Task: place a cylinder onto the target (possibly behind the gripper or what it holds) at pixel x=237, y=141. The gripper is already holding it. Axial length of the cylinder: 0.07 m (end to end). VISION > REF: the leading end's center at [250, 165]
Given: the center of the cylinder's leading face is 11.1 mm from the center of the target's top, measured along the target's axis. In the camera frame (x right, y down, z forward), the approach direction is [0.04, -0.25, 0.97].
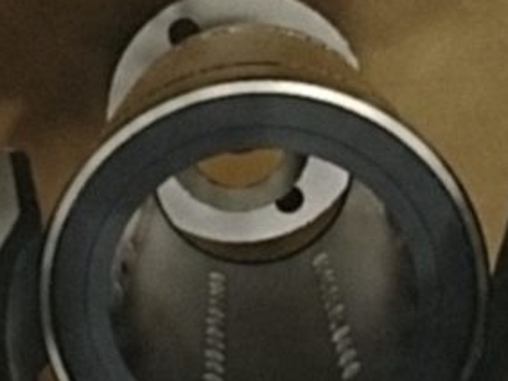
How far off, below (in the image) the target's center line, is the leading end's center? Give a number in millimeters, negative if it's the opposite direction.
1.7
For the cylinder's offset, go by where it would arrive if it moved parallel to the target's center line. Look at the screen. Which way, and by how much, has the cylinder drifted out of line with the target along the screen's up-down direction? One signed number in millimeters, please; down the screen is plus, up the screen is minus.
+1.7 mm
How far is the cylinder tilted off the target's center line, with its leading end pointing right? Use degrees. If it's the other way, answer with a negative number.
-1
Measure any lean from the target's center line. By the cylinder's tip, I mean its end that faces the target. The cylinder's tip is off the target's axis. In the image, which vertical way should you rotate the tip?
Up
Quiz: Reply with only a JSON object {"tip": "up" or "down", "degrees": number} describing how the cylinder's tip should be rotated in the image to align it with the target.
{"tip": "up", "degrees": 3}
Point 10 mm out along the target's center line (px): [236, 155]
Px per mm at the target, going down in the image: 5.1
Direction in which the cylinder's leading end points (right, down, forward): [0.03, -0.21, 0.98]
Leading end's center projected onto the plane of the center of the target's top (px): [250, 150]
